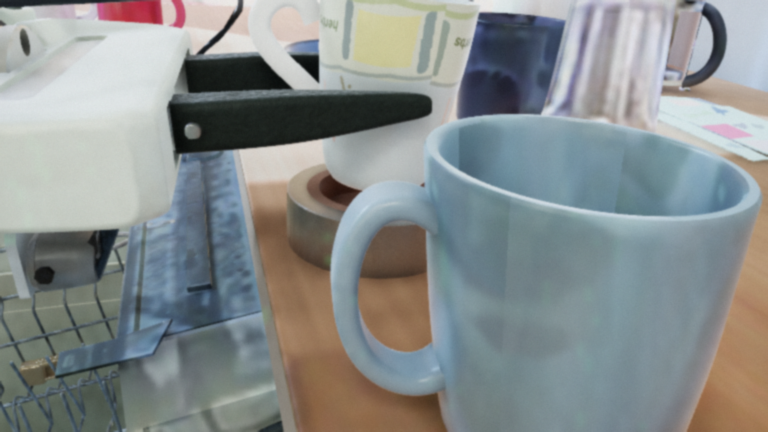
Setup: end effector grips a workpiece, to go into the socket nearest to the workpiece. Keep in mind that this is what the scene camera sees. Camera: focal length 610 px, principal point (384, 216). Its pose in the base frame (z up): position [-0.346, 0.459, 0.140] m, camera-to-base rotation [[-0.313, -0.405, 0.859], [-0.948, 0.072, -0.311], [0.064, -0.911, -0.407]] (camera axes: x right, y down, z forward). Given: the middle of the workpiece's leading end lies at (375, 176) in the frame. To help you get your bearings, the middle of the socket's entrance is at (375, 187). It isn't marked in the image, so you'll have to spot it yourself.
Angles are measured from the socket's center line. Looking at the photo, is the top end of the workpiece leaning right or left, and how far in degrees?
Right, 4.2°
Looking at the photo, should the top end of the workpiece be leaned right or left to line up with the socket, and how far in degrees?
Left, 4.2°
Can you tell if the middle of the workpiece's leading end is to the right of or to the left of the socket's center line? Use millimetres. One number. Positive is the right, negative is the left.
0
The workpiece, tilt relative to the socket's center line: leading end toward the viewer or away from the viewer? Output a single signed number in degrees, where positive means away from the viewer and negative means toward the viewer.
-1.2
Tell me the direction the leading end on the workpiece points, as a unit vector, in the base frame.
[0.00, 0.08, -1.00]
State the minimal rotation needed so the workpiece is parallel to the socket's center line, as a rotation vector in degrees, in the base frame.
[-4, 0, 0]
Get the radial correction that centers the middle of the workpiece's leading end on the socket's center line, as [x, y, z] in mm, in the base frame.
[-0.4, -0.1, 0.0]
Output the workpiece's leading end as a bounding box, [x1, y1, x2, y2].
[328, 161, 421, 194]
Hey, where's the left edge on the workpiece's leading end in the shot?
(328, 170)
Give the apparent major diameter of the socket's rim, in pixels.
113
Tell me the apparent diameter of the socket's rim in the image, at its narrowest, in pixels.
42
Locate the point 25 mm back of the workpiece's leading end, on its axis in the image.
(382, 128)
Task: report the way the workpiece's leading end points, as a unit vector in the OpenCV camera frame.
[-0.14, 0.91, 0.39]
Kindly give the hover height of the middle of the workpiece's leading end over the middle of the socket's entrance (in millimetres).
6
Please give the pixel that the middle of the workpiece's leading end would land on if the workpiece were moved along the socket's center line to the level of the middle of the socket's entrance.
(374, 187)
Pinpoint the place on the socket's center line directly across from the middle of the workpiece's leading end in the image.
(376, 177)
